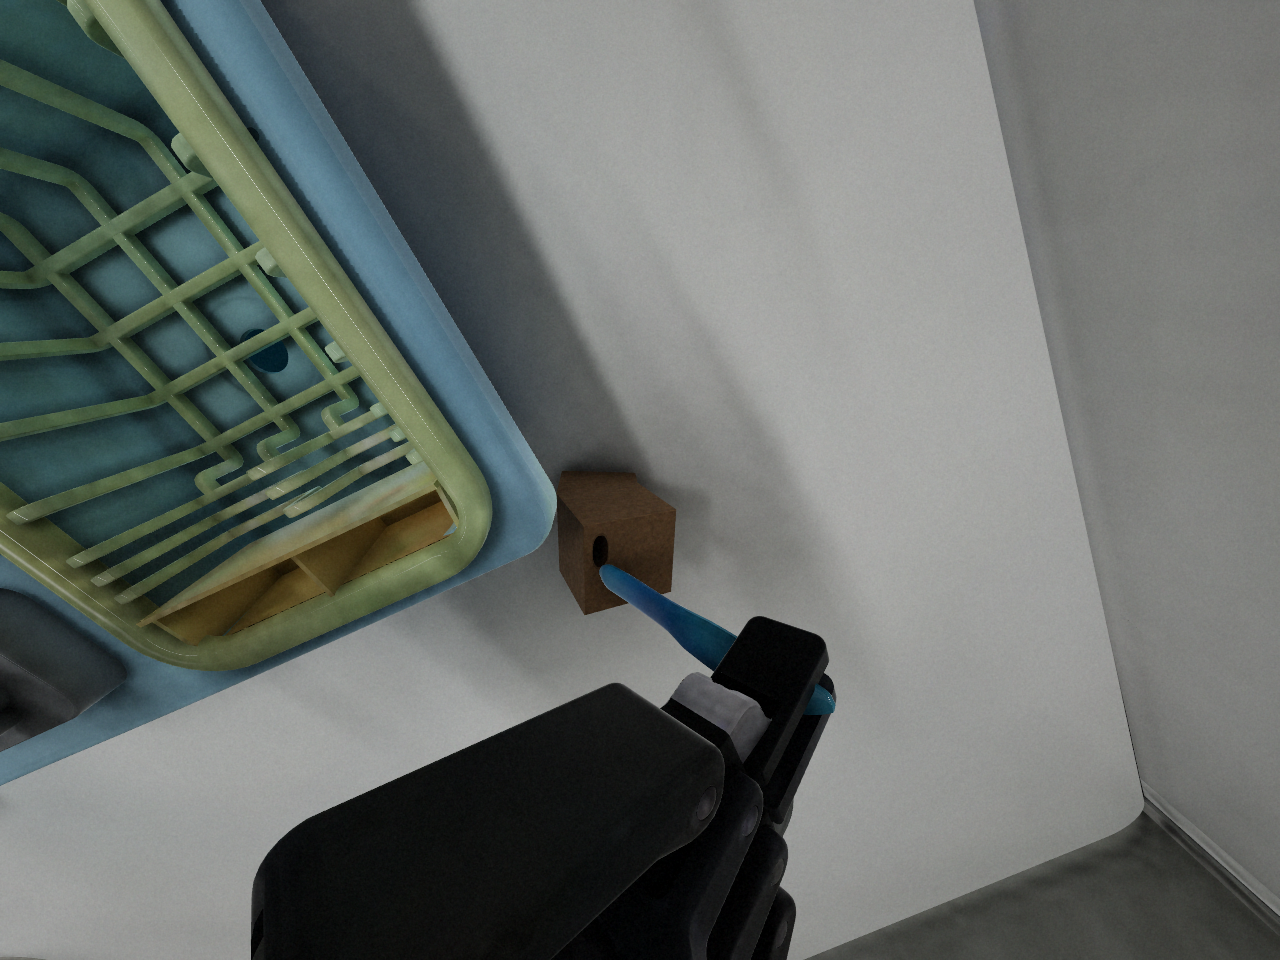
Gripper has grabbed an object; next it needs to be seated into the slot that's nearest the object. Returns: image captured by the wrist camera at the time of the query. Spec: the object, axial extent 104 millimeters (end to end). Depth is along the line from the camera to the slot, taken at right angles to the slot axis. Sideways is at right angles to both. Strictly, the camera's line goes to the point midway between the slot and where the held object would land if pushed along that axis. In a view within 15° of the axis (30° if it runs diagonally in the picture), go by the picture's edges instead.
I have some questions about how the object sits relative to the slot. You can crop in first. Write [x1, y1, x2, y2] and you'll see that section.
[550, 500, 710, 660]
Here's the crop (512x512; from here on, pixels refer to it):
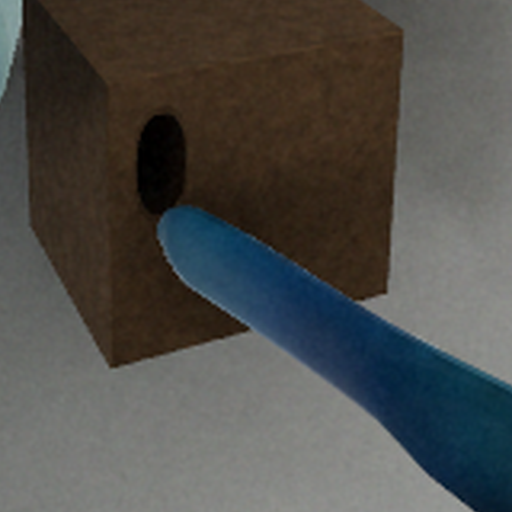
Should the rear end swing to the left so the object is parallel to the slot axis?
yes
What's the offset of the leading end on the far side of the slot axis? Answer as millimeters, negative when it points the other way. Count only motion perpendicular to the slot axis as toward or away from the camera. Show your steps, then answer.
Leading end at (163, 228), slot at (161, 164)
Gap along the axis ≈ 7.0 mm
Pushed straight in, it lands at (145, 204)
Its miss has a component of 21.5 px further from the camera
Scale that way ≈ 5.74 px/mm
Offset = 21.5 / 5.74 = 3.7 mm
Answer: 3.7
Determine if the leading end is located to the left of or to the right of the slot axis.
left
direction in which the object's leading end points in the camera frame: [-0.61, -0.17, 0.78]
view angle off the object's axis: 39°
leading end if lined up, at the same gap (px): (179, 187)
